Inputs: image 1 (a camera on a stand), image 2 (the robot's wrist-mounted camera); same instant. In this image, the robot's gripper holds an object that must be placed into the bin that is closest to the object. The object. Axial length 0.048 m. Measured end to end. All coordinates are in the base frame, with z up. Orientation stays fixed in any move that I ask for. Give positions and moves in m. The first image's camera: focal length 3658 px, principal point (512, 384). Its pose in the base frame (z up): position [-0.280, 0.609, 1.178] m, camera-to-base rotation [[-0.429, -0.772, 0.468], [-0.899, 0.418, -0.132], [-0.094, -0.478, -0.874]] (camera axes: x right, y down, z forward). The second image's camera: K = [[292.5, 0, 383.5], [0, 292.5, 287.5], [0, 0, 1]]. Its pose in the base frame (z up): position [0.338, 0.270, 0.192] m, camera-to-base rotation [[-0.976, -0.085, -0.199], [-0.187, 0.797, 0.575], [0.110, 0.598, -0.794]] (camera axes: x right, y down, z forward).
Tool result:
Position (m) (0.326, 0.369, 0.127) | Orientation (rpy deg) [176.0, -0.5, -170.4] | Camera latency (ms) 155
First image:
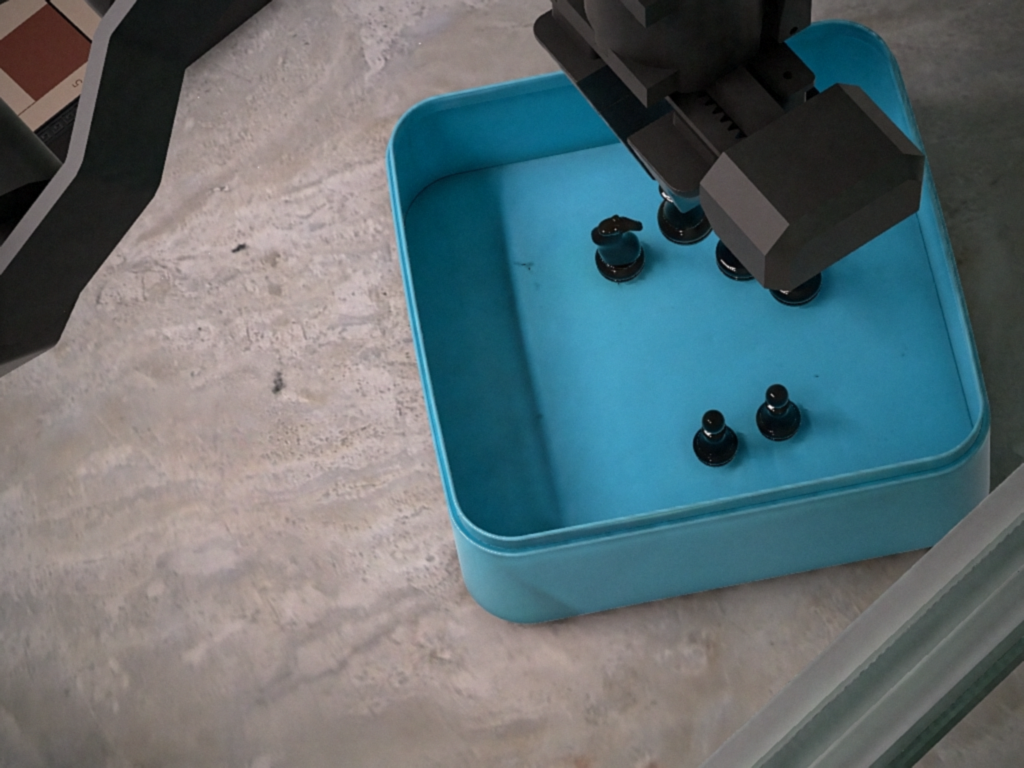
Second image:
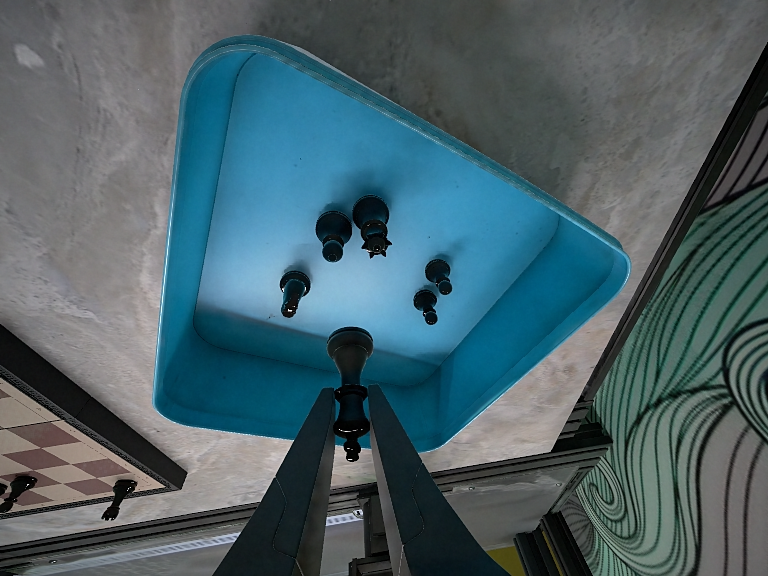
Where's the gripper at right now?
(0.326, 0.369, 0.127)

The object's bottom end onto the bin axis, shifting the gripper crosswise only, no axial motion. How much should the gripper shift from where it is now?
(-0.014, 0.011, 0.000)

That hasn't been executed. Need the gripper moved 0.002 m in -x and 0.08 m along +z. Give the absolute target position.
(0.324, 0.369, 0.207)
